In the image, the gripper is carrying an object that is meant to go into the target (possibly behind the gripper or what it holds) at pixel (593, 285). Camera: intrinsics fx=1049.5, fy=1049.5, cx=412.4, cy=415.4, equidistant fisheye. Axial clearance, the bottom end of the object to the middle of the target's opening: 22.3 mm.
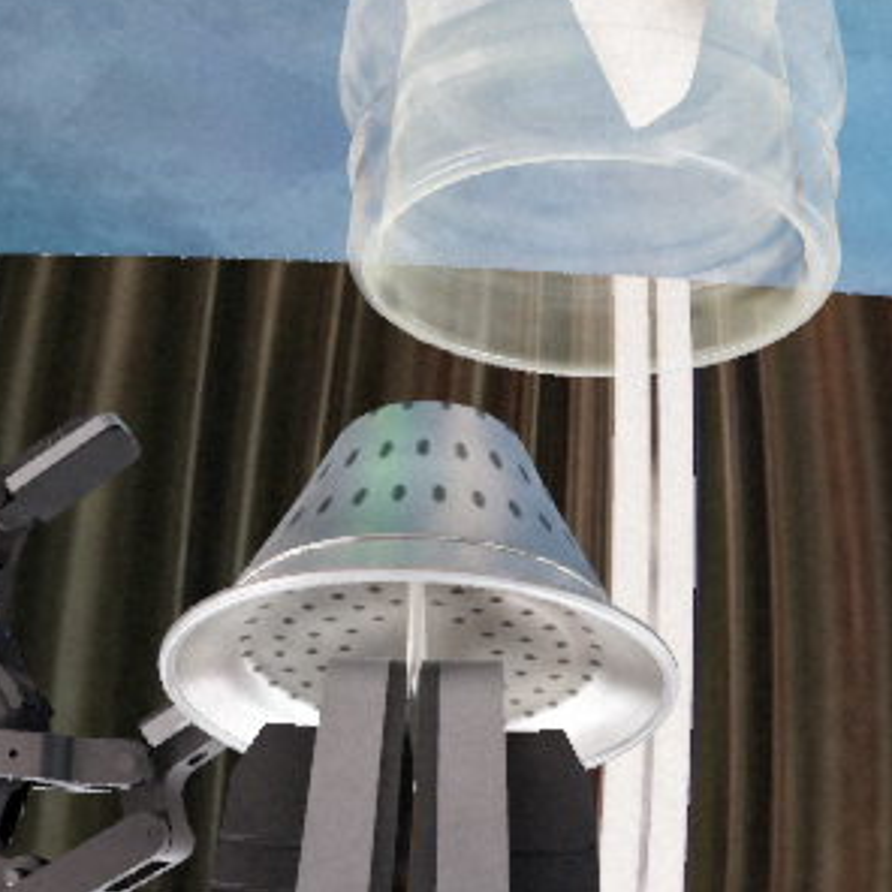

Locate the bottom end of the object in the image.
(429, 463)
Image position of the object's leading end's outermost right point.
(532, 464)
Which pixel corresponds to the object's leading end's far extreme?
(434, 520)
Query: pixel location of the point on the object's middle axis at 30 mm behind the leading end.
(416, 735)
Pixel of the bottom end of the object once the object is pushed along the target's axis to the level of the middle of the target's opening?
(444, 272)
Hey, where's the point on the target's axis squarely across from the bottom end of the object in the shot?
(590, 476)
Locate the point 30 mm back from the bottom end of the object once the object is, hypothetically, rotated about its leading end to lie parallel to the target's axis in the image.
(406, 757)
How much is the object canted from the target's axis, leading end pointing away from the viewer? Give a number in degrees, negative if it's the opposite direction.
19
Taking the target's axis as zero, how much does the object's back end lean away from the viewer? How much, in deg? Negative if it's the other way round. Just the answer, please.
-19
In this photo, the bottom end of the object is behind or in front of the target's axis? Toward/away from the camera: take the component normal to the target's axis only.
In front
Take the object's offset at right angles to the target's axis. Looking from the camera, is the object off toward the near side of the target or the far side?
Near side
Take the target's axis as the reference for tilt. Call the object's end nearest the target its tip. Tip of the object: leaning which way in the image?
Left
